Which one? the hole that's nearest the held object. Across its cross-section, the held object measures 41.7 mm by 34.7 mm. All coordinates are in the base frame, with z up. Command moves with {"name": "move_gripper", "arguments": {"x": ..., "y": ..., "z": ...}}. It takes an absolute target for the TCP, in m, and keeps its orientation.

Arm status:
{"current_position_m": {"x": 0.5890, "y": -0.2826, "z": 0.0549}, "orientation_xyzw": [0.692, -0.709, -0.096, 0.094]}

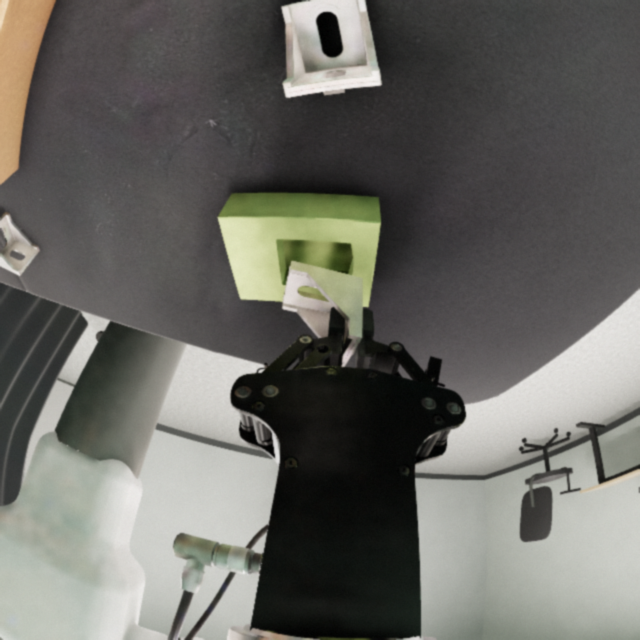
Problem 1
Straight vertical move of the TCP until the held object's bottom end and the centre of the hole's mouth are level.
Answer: {"name": "move_gripper", "arguments": {"x": 0.5890, "y": -0.2826, "z": 0.0453}}
